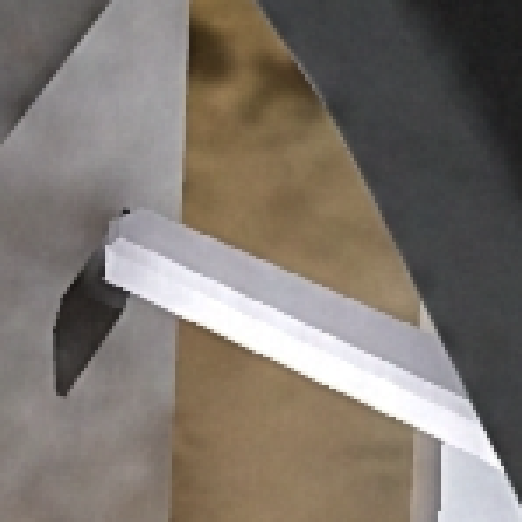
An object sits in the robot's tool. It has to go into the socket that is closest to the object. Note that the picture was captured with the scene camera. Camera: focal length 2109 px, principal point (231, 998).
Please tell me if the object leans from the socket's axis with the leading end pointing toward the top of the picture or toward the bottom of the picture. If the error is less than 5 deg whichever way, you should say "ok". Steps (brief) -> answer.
Leading end at (108, 237)
20 mm back along its center line: (397, 367)
If it were straight, that would be at (404, 351)
The difference has a component of 17.3 px toward the bottom of the picture
At about 17.3 px/mm, that's 17.3 / 17.3 = 1.0 mm
Its back end leans asin(1.0 / 20) = 3° that way, so its leading end points toward the top of the picture
Answer: ok
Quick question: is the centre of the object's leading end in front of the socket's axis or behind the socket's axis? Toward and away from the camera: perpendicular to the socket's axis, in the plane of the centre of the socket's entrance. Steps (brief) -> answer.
Leading end at (108, 237), socket at (94, 304)
Gap along the axis ≈ 0.1 mm
Pushed straight in, it lands at (107, 236)
Its miss has a component of 8.8 px toward the viewer
Scale that way ≈ 5.31 px/mm
Offset = 8.8 / 5.31 = 1.7 mm
Answer: In front
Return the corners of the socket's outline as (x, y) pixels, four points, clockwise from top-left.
(134, 194), (132, 298), (55, 411), (52, 310)
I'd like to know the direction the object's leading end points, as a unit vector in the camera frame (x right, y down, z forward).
[-0.88, -0.45, 0.14]
